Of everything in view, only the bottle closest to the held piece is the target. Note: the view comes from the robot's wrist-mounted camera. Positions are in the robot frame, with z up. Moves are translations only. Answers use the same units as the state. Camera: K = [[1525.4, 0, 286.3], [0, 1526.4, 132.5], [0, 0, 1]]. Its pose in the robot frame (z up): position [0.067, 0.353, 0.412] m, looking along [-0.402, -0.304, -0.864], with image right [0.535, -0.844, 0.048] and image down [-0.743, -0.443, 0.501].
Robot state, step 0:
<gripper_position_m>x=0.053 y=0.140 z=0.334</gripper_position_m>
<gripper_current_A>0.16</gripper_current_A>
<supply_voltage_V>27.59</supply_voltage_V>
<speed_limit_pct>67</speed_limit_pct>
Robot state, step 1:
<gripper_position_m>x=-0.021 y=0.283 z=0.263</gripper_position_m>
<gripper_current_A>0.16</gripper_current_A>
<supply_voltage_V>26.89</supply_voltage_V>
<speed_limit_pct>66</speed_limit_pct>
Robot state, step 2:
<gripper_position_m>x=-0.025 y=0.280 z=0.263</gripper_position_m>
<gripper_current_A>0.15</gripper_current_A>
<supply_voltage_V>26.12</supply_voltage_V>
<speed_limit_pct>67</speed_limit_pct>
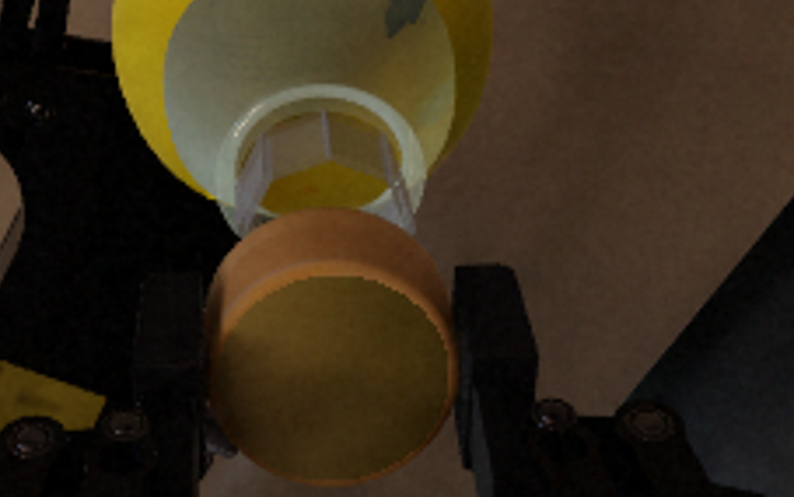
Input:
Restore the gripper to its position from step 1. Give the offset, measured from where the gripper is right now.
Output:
x=0.004 y=0.003 z=0.000
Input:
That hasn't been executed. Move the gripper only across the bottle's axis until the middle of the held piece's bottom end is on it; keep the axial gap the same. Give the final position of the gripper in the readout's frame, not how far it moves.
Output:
x=-0.027 y=0.276 z=0.263
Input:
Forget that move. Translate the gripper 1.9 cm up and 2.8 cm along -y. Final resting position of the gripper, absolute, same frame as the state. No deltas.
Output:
x=-0.025 y=0.252 z=0.282
